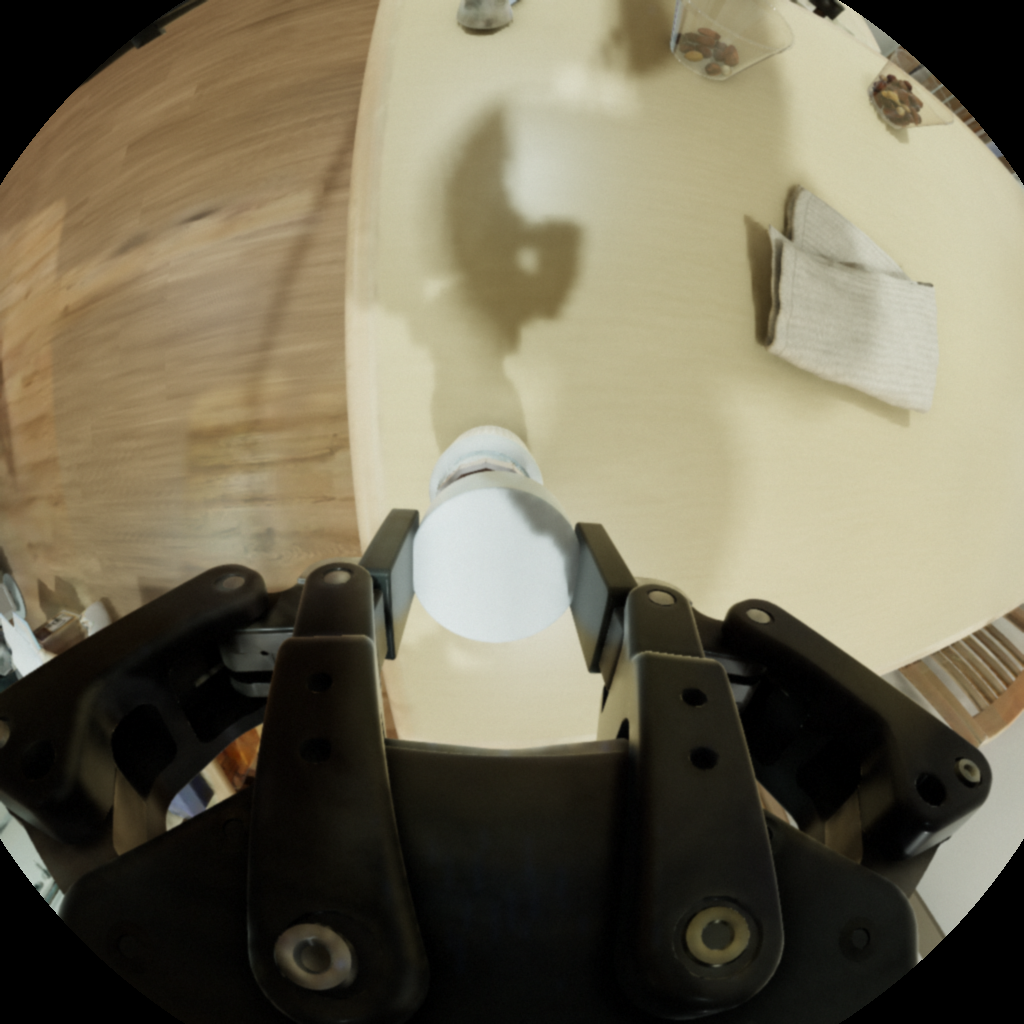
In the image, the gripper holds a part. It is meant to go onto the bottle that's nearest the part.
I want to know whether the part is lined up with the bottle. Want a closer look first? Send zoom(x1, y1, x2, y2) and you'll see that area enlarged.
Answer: zoom(390, 390, 670, 670)
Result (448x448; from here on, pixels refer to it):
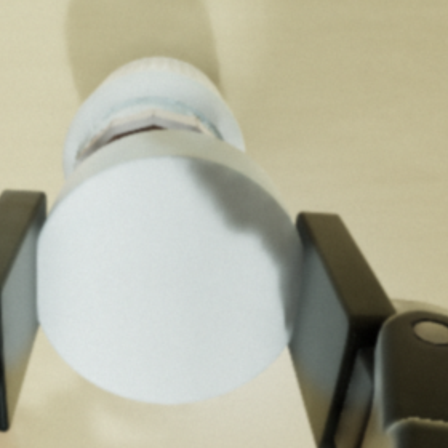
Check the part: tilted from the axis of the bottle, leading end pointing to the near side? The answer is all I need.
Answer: yes
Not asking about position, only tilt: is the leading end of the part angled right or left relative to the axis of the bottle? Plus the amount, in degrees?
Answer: 0 degrees
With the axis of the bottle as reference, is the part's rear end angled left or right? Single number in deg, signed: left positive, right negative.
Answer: 0
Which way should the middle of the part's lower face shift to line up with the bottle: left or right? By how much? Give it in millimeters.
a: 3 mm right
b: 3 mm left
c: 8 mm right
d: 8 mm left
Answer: b
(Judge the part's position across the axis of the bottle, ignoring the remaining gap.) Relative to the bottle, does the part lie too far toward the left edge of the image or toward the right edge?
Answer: It lies too far toward the right edge.
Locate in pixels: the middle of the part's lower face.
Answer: (169, 250)
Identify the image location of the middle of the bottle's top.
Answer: (154, 200)
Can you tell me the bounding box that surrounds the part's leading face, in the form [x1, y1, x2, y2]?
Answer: [46, 128, 291, 355]
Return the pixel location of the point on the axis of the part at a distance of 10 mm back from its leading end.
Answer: (169, 274)
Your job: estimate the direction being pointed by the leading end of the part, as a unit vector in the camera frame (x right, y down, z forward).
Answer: [-0.03, -0.32, 0.95]
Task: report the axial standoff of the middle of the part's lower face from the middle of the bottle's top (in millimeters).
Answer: 31
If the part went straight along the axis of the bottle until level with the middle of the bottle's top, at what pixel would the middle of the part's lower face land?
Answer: (168, 201)
